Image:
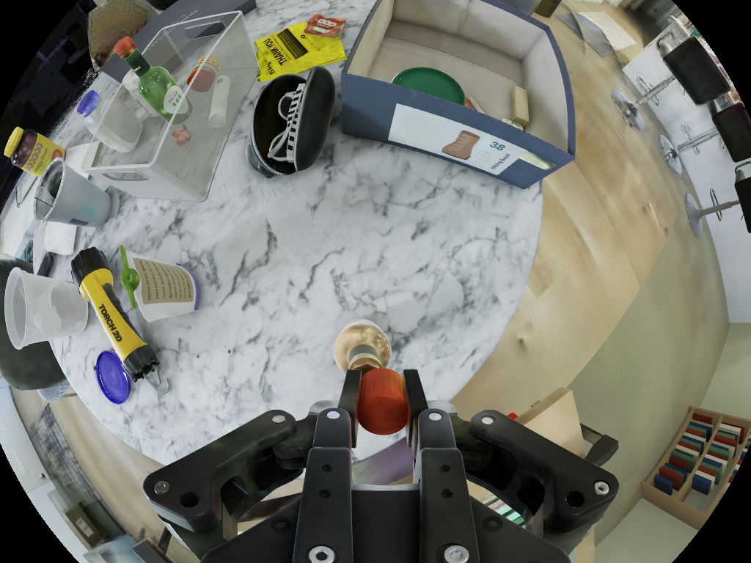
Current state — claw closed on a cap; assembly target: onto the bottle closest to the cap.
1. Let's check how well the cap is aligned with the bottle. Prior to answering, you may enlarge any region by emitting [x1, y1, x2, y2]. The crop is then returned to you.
[310, 340, 420, 450]
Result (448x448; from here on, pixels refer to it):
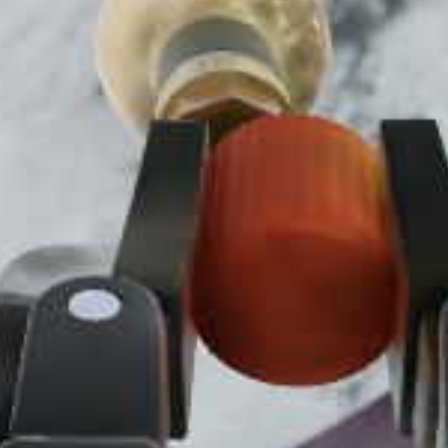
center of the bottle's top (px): (230, 165)
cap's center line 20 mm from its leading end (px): (295, 294)
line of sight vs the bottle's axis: 16°
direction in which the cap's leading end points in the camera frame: [0.03, -0.17, 0.98]
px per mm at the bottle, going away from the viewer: 7.1
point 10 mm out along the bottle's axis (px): (234, 187)
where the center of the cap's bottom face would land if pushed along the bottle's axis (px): (284, 160)
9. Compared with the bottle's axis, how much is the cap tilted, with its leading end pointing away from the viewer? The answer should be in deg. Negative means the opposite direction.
-13
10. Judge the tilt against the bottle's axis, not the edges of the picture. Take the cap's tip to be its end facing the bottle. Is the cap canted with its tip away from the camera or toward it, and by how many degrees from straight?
Tip toward the camera, 13°
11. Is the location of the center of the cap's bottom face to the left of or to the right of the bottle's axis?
right
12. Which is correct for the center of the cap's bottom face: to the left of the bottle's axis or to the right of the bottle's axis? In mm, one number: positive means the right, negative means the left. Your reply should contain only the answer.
7
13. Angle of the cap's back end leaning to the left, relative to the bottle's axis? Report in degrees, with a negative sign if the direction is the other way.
9
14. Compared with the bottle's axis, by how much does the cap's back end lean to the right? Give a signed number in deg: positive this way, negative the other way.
-9
